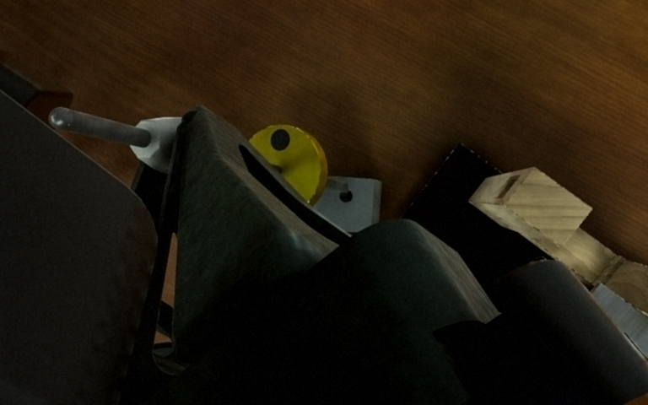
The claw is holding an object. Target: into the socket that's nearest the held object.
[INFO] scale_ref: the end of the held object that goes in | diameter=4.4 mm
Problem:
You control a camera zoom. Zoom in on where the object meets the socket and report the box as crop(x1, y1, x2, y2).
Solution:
crop(300, 140, 400, 240)
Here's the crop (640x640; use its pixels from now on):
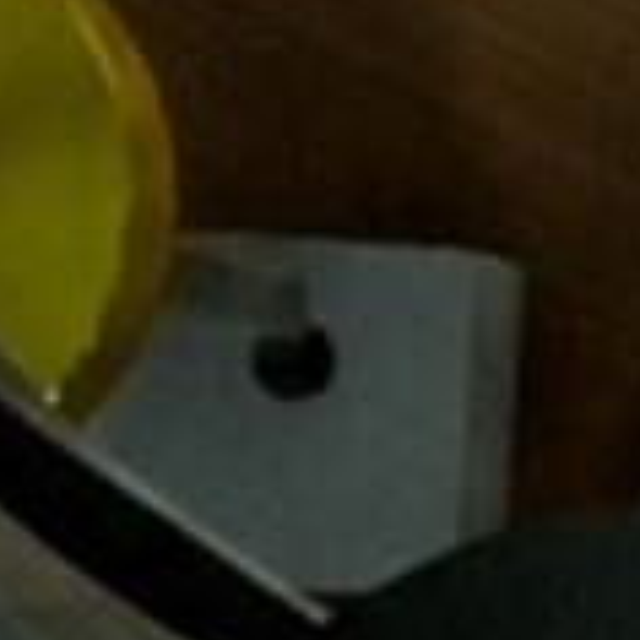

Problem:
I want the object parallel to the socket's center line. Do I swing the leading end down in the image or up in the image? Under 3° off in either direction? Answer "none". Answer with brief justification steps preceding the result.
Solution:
Leading end at (297, 307)
30 mm back along its center line: (119, 264)
If it were straight, that would be at (235, 300)
The difference has a component of 37.1 px up in the image
At about 17.24 px/mm, that's 37.1 / 17.24 = 2.2 mm
Its rear end leans asin(2.2 / 30) = 4° that way, so its leading end points down in the image
So: Up

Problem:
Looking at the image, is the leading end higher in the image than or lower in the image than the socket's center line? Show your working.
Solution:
Leading end at (297, 307), socket at (292, 360)
Gap along the axis ≈ 1.7 mm
Pushed straight in, it lands at (300, 307)
Its miss has a component of 52.4 px up in the image
Scale that way ≈ 15.03 px/mm
Offset = 52.4 / 15.03 = 3.5 mm
So: Higher

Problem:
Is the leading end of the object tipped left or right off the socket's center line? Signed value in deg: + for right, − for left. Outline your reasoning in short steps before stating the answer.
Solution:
Leading end at (297, 307)
30 mm back along its center line: (119, 264)
If it were straight, that would be at (235, 300)
The difference has a component of 117.9 px left
At about 17.04 px/mm, that's 117.9 / 17.04 = 6.9 mm
Its rear end leans asin(6.9 / 30) = 13° that way, so its leading end points right
So: 13

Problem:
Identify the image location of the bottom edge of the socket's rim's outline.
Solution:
(292, 402)

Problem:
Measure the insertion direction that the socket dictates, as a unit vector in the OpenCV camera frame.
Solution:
[0.16, -0.01, 0.99]

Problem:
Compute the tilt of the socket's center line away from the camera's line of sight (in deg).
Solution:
7°

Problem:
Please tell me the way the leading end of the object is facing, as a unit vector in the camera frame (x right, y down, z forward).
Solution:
[0.38, 0.06, 0.92]
